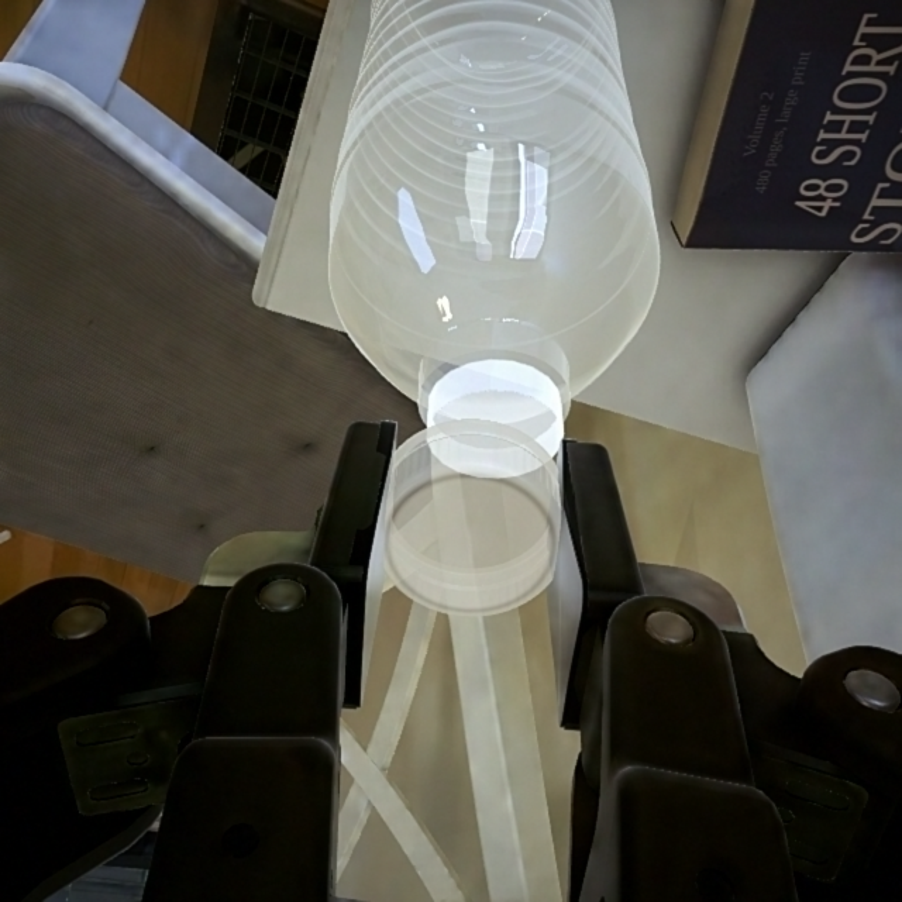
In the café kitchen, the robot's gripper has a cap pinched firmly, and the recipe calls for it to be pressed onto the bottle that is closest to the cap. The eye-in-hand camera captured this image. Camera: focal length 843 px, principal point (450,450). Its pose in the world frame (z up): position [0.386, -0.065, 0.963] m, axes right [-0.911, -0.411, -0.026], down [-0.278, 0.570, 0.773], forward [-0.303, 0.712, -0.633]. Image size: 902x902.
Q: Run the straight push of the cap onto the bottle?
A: No. Swing the cap's back end 21° away from the viewer, pivoting on its leading end. Move the cap 0.0036 m to the right. Then guide it straight on.

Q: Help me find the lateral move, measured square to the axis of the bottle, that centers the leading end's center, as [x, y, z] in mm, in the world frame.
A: [-3.5, -1.1, 0.0]

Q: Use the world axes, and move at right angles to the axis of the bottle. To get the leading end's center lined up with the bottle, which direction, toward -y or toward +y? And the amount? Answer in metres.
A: -y, 0.0011 m

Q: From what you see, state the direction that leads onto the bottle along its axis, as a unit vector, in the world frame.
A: [0.00, 0.00, -1.00]

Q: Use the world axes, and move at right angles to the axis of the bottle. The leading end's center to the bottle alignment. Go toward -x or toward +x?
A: -x

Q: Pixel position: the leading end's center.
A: (471,500)

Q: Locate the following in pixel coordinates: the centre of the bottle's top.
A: (494,437)

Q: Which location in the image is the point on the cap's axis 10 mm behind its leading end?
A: (470,540)

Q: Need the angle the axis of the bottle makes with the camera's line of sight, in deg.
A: 50°

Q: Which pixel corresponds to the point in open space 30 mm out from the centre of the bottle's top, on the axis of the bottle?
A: (496,605)

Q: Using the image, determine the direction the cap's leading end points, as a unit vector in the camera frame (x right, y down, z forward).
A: [0.03, -0.50, 0.87]

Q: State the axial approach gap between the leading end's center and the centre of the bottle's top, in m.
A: 0.0128 m

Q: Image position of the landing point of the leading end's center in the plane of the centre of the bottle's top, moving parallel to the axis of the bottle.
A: (472,435)
